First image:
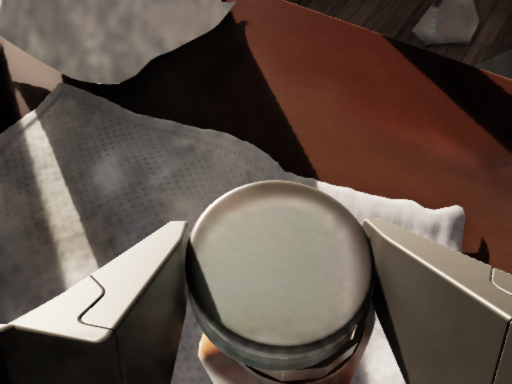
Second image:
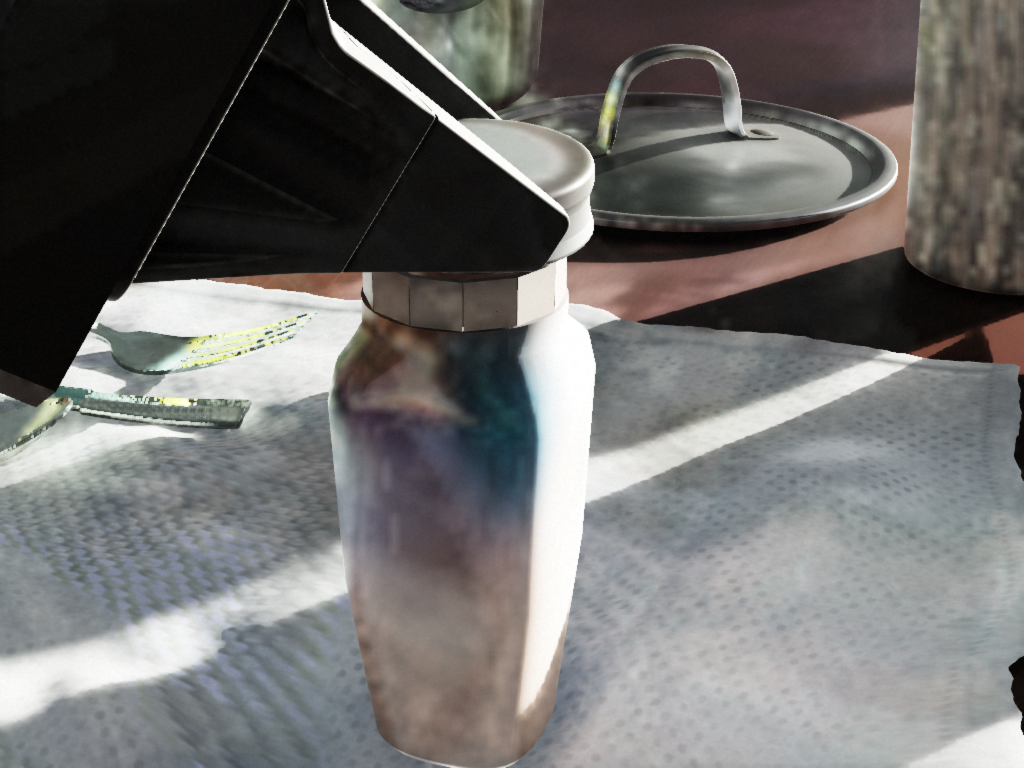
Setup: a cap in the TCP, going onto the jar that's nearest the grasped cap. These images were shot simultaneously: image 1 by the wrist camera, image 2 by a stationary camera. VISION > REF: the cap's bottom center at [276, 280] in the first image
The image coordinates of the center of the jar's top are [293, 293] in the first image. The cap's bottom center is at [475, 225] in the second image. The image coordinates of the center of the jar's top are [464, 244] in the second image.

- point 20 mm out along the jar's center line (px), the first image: [298, 254]
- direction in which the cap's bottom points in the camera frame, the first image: [-0.05, 0.57, 0.82]
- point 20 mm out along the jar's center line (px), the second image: [464, 134]
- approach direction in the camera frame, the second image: [-0.01, 0.90, 0.43]
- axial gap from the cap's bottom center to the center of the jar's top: 2.0 mm
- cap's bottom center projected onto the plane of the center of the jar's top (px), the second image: [475, 235]
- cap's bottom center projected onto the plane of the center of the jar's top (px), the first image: [275, 283]
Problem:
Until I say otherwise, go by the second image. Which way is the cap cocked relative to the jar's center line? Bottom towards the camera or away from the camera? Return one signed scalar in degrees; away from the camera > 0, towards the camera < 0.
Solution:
4
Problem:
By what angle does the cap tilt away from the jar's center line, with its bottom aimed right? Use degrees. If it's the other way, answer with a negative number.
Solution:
0
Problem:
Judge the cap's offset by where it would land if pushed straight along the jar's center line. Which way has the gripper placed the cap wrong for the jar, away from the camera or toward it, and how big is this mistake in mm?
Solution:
Away from the camera, 4.6 mm.
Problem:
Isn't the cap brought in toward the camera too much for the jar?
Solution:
No
